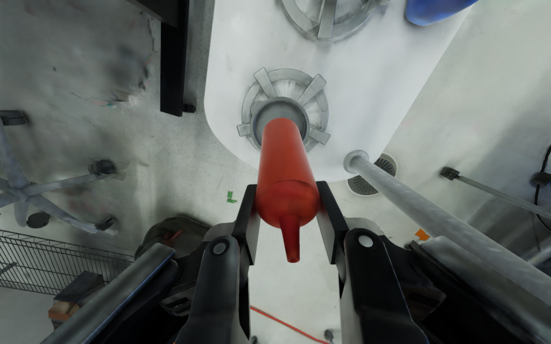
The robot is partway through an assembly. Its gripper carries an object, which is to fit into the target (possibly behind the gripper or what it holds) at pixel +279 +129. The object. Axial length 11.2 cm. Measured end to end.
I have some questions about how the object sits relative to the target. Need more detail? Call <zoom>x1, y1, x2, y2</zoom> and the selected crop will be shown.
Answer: <zoom>180, 60, 400, 280</zoom>
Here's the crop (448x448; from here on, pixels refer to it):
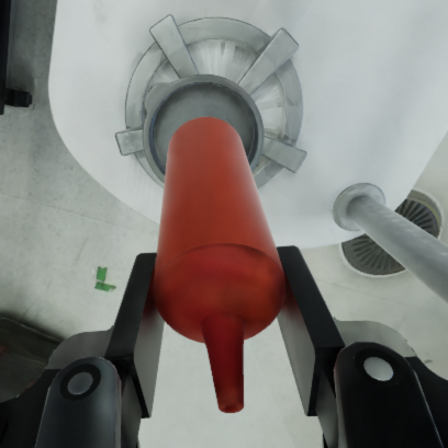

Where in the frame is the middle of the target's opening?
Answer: (203, 140)

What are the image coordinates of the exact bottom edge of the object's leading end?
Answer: (204, 184)

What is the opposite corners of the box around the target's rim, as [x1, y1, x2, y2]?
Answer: [149, 82, 257, 192]

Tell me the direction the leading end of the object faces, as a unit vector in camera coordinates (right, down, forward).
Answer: [-0.02, -0.62, 0.78]

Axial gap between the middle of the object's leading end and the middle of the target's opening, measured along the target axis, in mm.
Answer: Unclear when looking along the axis: roughly 25 to 45 mm. A side view would help.

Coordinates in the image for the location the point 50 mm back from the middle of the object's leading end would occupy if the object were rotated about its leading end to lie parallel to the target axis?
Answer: (208, 185)

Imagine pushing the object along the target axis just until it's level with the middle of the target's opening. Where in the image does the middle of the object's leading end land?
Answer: (203, 140)

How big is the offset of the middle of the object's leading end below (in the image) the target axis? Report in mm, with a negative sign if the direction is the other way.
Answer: -0.2

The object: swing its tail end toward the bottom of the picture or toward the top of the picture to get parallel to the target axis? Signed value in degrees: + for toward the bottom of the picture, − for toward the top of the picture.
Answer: -14

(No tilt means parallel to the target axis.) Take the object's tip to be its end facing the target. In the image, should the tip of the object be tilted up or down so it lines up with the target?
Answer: down
